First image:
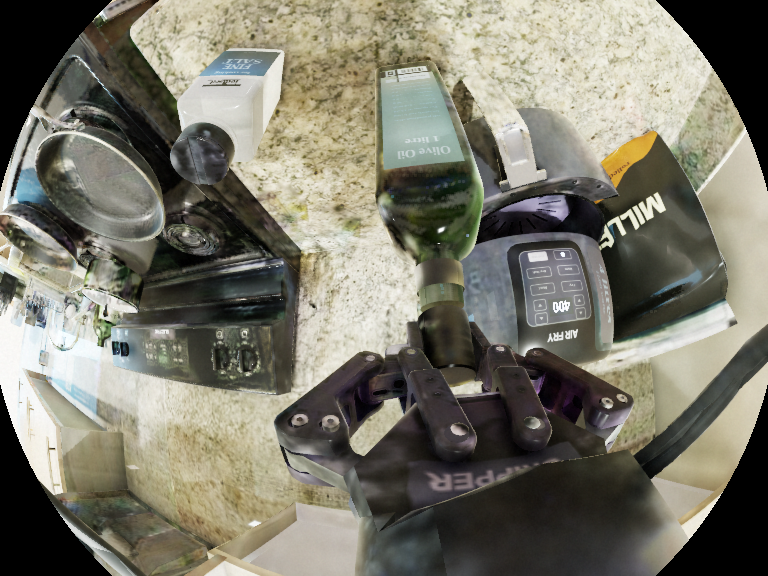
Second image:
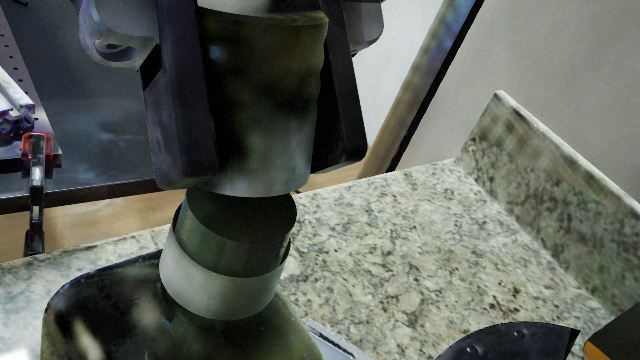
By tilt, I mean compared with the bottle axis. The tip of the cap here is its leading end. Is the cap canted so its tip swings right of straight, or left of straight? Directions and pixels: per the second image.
Right

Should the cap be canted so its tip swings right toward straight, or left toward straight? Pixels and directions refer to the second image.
Left

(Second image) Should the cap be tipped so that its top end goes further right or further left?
right

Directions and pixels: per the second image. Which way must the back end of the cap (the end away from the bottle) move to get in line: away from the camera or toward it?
Toward it

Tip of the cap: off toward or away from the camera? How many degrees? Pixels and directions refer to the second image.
Toward, 16°

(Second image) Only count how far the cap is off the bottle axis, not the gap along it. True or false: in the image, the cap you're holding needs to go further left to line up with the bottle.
False

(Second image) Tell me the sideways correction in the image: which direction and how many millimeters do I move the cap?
Right, 2.0 mm

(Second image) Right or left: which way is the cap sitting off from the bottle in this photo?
left

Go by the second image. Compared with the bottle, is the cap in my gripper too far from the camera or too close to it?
It's too far from the camera.
